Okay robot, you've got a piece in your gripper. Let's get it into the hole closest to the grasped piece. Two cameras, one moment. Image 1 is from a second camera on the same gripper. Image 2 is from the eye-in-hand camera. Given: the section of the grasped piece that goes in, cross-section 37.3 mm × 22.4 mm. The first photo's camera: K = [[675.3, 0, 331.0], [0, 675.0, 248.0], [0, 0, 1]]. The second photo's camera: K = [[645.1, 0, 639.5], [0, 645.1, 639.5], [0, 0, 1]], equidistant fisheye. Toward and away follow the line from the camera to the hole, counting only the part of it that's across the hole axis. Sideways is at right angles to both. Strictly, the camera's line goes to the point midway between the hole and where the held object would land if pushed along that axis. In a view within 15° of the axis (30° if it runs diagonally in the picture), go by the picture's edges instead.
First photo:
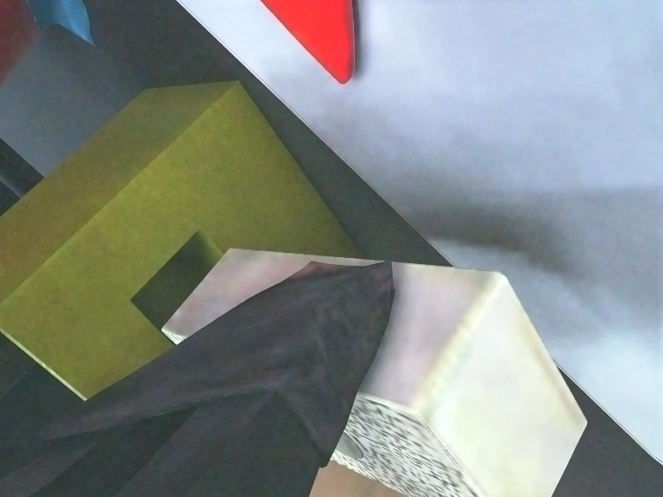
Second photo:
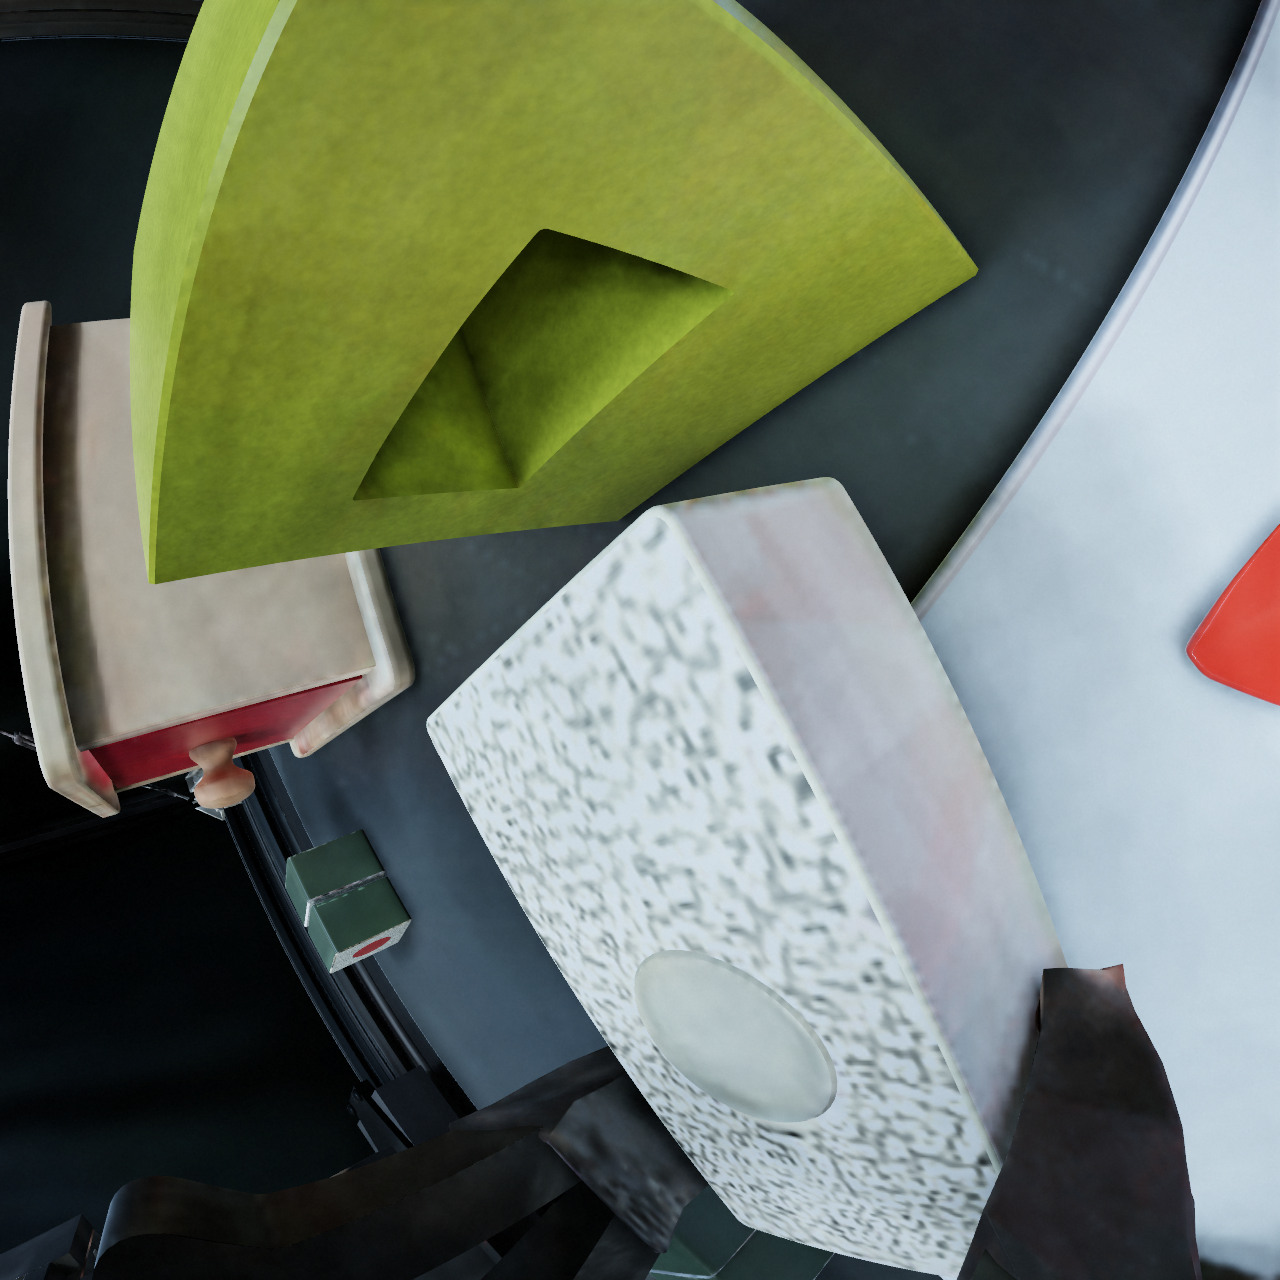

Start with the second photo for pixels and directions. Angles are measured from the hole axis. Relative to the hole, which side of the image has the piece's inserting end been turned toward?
Left
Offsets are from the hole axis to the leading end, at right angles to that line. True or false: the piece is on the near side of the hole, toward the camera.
True
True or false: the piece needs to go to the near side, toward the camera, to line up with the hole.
False
